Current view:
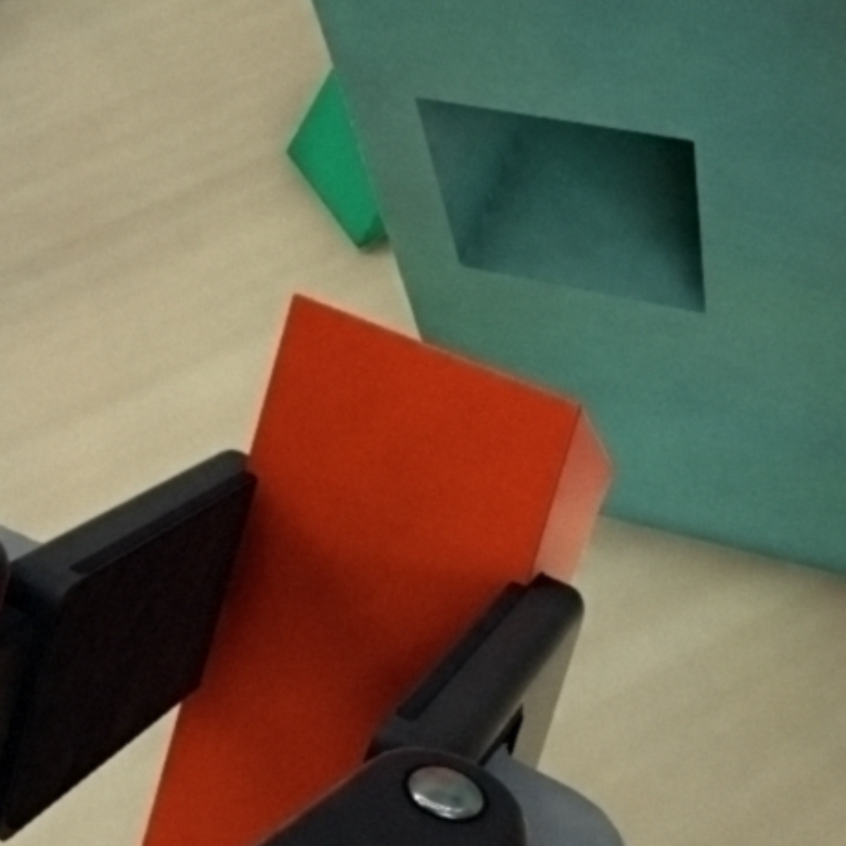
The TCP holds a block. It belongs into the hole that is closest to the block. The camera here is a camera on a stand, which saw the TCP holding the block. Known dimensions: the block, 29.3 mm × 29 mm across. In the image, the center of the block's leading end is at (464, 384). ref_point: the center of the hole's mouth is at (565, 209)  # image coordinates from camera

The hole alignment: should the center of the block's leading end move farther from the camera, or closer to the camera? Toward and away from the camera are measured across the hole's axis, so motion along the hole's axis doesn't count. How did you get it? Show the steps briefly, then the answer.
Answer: Leading end at (464, 384), hole at (565, 209)
Gap along the axis ≈ 26.0 mm
Pushed straight in, it lands at (543, 186)
Its miss has a component of 12.9 px closer to the camera
Scale that way ≈ 5.23 px/mm
Offset = 12.9 / 5.23 = 2.5 mm
So: Farther
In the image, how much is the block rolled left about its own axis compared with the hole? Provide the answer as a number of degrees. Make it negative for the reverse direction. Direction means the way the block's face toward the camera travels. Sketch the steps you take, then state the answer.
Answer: Across its leading end, its midline runs from (335, 333) to (600, 439)
Matched to the hole, that would run from (339, 337) to (598, 436)
So it's rolled about 5° right
So: -5
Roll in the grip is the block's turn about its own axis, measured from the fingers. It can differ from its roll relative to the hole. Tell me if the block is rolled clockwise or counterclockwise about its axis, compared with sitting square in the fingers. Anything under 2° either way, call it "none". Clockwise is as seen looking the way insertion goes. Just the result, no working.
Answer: none
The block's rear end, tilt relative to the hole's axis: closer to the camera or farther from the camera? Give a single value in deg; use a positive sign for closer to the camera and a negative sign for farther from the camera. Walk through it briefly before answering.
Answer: If it were straight, the block would be seen about 63° from end-on
It's seen about 81° from end-on
Its rear end leans 81 - 63 = 18° farther from the camera, so its leading end points closer to the camera
So: -18
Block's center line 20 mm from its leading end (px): (379, 578)
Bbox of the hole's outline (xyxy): [414, 96, 705, 313]
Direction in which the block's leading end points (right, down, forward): [0.40, -0.86, 0.31]
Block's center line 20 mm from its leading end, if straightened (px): (390, 568)
